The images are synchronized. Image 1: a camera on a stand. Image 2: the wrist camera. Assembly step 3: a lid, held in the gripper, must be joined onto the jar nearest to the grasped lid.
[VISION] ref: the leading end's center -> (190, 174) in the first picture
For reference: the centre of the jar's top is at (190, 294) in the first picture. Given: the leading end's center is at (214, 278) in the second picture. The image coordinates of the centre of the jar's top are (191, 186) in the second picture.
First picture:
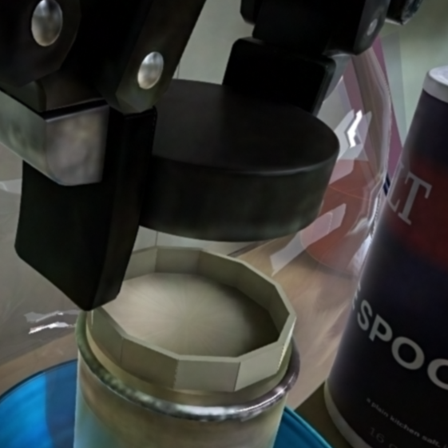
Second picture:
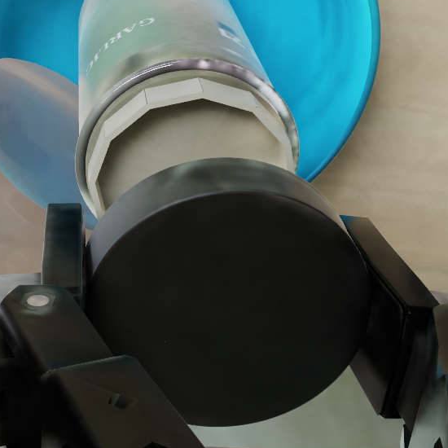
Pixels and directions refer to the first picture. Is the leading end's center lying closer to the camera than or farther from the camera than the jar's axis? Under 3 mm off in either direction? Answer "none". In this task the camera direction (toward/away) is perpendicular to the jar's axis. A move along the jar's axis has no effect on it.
none
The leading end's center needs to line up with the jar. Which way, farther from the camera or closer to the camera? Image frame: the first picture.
closer
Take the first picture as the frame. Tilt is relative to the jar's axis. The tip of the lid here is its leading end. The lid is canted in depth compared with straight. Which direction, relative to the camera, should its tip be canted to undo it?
Toward the camera
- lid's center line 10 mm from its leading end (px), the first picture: (199, 127)
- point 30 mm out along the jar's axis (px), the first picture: (211, 165)
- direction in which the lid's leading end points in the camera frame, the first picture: [-0.09, 0.86, 0.50]
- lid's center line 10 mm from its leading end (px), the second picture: (223, 309)
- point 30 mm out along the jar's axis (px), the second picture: (212, 271)
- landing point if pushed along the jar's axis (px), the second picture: (195, 201)
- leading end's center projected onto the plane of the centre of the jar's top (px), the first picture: (173, 289)
